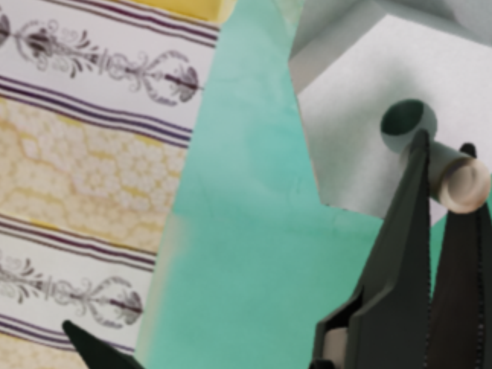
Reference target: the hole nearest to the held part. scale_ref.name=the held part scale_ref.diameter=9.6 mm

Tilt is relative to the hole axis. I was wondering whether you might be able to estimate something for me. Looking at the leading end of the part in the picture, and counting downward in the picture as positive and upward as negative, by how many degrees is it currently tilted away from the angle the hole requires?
+8°

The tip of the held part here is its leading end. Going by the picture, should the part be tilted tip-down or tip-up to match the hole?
tip-up

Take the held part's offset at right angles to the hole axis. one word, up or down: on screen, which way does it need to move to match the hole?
up

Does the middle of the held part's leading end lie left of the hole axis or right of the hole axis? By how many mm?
Right, 1.0 mm

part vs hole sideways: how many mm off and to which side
1.0 mm, right

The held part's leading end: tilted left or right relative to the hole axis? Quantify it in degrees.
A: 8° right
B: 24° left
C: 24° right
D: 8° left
D

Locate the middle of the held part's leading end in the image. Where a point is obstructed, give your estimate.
[421, 161]

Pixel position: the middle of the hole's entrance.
[409, 127]

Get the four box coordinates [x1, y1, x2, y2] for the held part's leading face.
[397, 136, 444, 186]

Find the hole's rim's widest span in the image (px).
59 px

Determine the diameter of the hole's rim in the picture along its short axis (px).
55 px

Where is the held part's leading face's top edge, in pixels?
[420, 136]

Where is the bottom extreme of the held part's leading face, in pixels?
[421, 186]

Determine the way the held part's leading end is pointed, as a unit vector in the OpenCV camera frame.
[-0.29, -0.09, 0.95]

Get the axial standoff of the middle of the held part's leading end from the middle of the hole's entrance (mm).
6.4 mm

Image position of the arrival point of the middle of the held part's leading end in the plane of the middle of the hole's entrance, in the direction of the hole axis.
[413, 150]

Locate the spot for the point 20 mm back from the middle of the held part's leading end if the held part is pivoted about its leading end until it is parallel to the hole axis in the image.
[448, 203]

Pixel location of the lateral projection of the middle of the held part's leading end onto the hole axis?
[416, 137]
